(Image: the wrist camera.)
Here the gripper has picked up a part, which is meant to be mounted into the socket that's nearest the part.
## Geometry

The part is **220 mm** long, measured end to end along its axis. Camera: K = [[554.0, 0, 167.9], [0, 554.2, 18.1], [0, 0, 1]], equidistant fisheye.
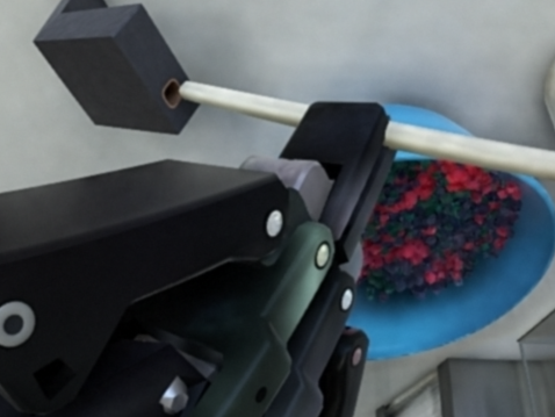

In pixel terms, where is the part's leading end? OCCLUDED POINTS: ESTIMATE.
(185, 90)
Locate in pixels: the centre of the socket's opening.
(172, 93)
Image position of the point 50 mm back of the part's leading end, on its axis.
(292, 114)
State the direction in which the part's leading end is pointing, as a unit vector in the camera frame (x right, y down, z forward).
[-0.57, -0.04, 0.82]
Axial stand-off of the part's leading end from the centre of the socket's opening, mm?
3.1 mm
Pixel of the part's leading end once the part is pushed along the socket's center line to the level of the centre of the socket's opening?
(179, 89)
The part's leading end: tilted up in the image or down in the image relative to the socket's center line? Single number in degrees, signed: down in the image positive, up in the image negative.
-7.0
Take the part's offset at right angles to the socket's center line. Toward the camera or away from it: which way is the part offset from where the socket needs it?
Away
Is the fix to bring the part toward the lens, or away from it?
Toward the lens, 3.0 mm.
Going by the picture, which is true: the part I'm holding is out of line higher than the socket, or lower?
higher
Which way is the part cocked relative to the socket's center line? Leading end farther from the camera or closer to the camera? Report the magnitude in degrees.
Farther, 9.4 deg
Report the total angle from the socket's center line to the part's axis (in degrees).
11.7 deg
